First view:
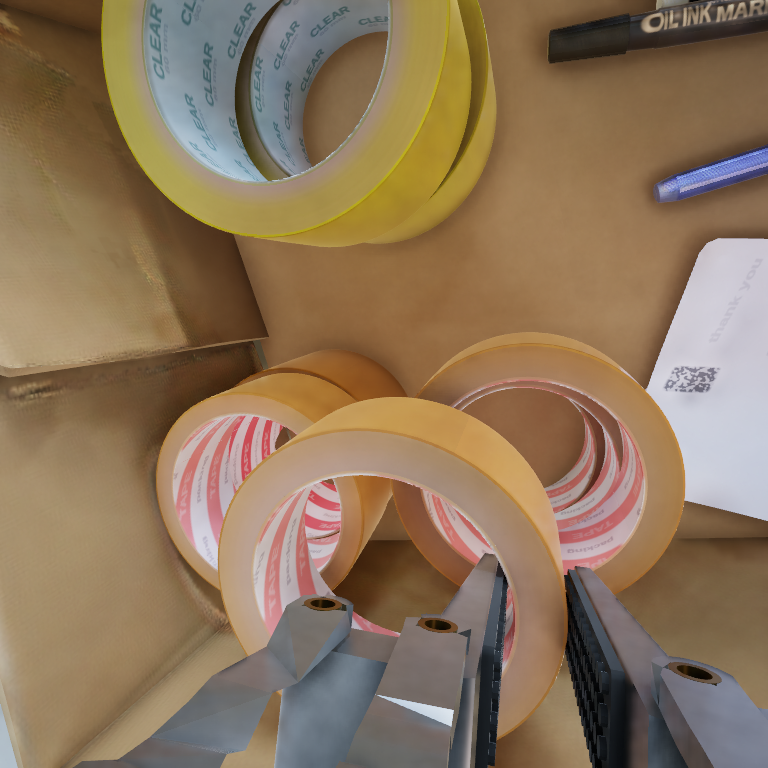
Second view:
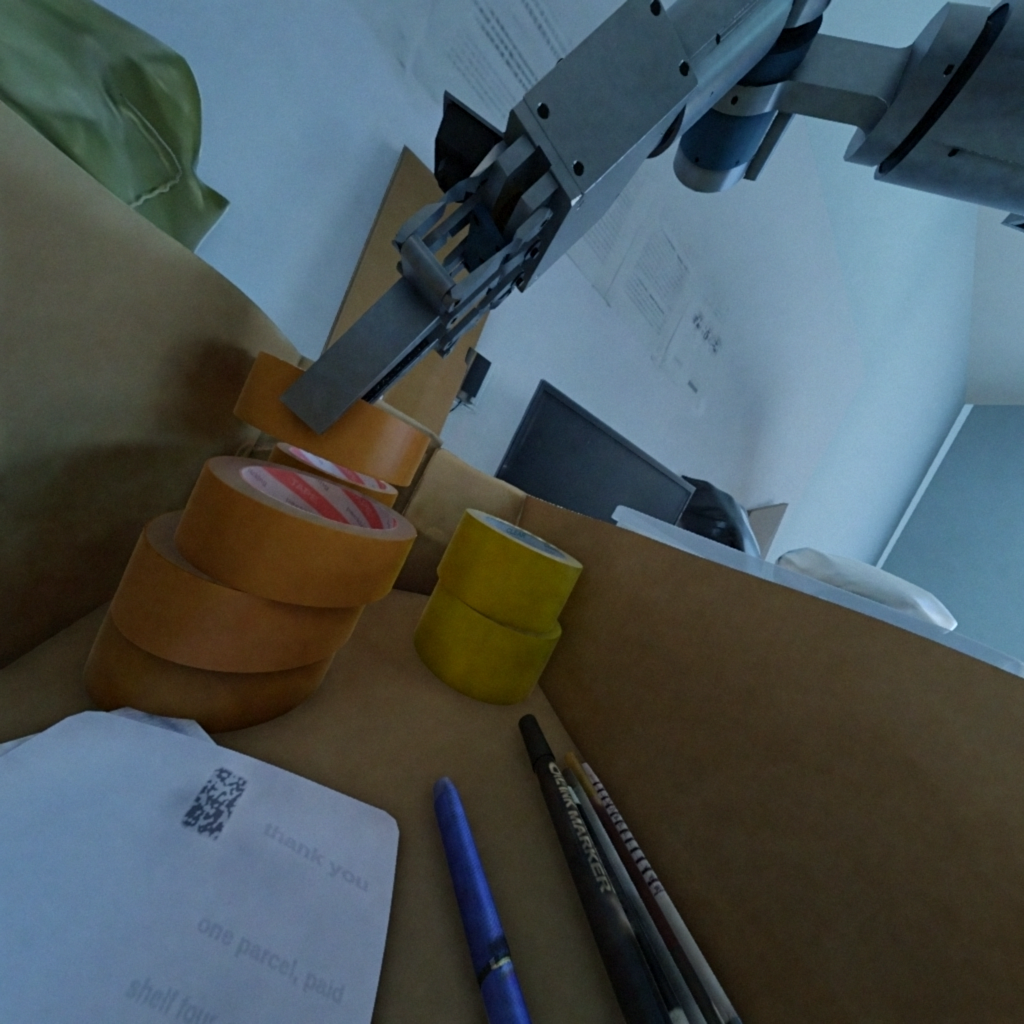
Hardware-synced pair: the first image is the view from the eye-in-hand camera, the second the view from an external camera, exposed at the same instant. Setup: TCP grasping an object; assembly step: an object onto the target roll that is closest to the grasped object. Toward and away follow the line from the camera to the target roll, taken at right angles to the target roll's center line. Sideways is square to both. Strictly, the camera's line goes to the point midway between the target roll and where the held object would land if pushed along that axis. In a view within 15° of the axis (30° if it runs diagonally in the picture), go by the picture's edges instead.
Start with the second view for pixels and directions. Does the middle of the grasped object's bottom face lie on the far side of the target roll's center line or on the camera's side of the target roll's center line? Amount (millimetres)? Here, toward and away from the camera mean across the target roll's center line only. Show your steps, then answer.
The second view: leading end at (332, 452), target roll at (328, 497)
The first view: leading end at (405, 538), target roll at (526, 484)
Let g be the gap along the axis, d the offset away from the second view's camera, and s the offset to the right in the second view
s ≈ -7.7 mm
In the second view it looks 28.1 mm out along the axis: 0.97 g + 0.23 d = 28.1
In the first view it looks -40.7 mm across the axis (right is positive): -0.99 d - 0.15 s = -40.7
Solving: g = 18.9 mm, d = 42.3 mm
Final answer: 42.3 mm to the far side
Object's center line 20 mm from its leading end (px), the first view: (389, 571)
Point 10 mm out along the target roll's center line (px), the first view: (526, 496)
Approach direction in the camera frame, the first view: [0.26, -0.20, 0.94]
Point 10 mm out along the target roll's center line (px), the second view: (336, 481)
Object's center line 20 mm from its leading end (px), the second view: (345, 423)
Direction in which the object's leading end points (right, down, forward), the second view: [-0.44, 0.90, 0.05]
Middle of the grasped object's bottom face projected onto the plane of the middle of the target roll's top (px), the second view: (320, 478)
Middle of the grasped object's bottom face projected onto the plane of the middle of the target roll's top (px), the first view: (416, 514)
